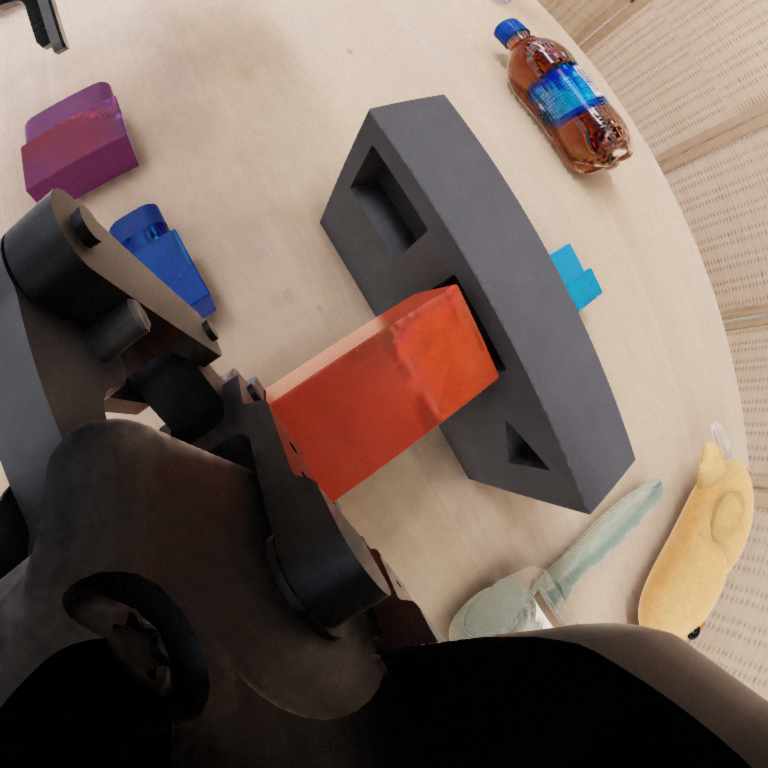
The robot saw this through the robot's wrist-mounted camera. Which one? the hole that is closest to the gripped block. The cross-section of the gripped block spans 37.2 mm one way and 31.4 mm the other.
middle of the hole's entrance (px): (458, 330)
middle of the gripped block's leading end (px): (457, 331)
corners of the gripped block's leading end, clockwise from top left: (416, 292), (457, 283), (501, 376), (456, 369)
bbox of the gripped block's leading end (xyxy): [416, 283, 501, 376]
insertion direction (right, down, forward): [0.80, -0.52, 0.30]
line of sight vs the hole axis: 59°
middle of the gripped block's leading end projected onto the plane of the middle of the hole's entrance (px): (461, 328)

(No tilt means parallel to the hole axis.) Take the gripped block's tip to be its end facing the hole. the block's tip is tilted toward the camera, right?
yes

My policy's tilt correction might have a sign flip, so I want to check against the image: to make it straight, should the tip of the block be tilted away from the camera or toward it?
The tip should be tilted away from the camera.

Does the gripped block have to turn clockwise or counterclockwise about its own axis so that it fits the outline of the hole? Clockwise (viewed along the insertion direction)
counterclockwise

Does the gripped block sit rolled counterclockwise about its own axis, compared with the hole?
no

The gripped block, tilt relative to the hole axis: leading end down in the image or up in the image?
up

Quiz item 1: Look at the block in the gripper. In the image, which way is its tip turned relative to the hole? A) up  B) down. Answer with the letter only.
A

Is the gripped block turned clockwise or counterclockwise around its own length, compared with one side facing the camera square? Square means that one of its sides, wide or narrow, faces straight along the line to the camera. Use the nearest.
clockwise

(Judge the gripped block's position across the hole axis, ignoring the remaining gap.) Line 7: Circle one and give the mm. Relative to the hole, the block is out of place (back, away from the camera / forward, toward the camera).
Forward, toward the camera, 2.6 mm
